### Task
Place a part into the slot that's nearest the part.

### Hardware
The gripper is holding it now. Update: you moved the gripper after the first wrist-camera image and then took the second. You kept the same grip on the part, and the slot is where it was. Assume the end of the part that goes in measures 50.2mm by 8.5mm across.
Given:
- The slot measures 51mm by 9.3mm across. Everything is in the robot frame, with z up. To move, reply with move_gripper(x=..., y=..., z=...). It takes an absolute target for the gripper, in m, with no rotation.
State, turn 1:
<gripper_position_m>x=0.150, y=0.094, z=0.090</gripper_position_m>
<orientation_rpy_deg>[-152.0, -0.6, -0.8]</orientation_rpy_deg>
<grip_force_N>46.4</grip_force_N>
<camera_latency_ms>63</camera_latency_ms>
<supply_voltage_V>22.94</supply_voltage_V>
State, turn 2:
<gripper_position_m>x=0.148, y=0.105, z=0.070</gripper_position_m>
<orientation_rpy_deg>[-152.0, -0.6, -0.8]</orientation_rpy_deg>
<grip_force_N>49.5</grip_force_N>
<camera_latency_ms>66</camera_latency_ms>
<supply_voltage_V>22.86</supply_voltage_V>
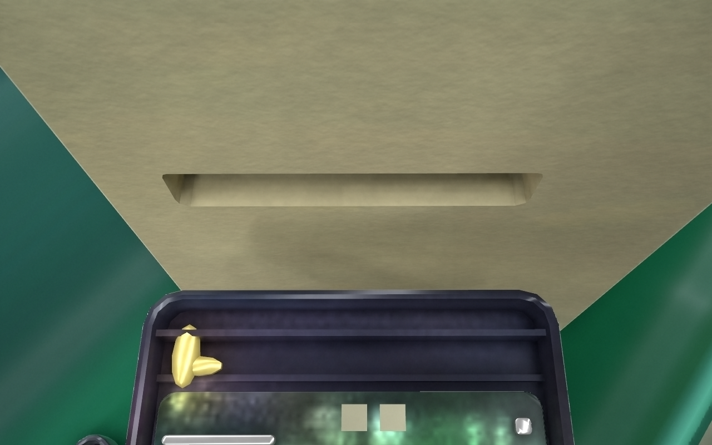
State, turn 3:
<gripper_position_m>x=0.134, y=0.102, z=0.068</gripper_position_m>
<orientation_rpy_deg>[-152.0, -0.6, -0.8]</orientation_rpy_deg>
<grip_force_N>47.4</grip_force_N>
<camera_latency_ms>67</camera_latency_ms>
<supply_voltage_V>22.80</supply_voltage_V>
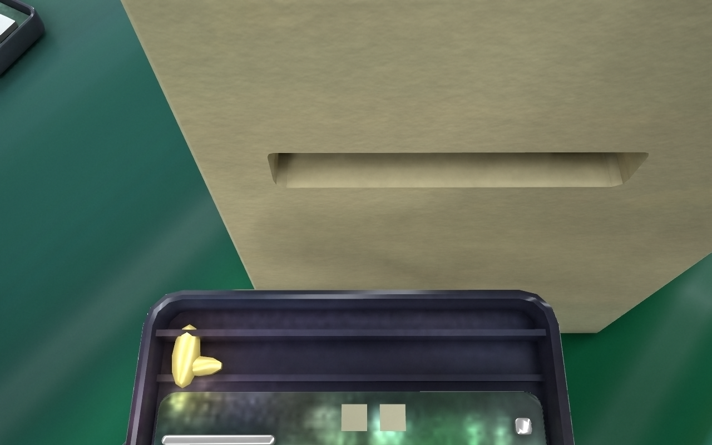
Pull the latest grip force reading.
47.4 N
